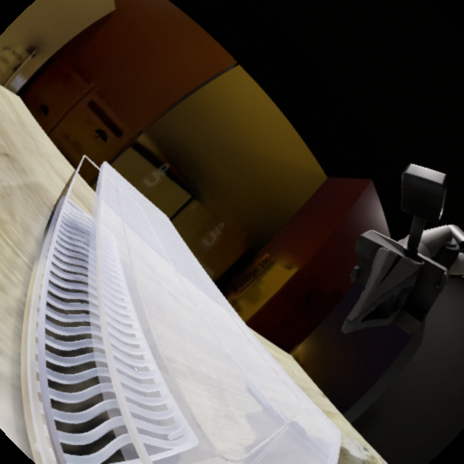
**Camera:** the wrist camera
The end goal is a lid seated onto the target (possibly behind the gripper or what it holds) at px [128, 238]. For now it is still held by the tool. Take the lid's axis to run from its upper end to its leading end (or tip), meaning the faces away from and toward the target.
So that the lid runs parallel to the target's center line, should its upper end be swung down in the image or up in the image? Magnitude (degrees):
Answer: down, 0.9°

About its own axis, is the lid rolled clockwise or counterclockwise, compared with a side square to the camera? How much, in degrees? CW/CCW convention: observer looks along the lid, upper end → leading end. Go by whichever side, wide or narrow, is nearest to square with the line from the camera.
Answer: counterclockwise, 36.0°

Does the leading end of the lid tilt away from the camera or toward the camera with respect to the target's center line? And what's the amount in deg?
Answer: away, 1.5°

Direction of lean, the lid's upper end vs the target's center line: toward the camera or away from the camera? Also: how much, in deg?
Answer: toward, 1.5°

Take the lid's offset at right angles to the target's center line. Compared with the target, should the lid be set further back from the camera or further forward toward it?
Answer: Further back

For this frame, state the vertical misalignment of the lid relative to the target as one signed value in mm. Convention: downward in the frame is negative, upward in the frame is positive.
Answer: -27 mm

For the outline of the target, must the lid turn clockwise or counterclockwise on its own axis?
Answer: counterclockwise

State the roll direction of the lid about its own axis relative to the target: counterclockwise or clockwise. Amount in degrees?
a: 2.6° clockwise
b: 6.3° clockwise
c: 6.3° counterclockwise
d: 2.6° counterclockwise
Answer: a
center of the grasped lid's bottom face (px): [162, 262]
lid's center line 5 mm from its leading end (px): [167, 256]
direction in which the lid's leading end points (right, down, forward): [-0.70, 0.71, -0.05]
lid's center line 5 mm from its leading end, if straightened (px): [167, 256]
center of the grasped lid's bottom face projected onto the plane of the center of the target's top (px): [156, 269]
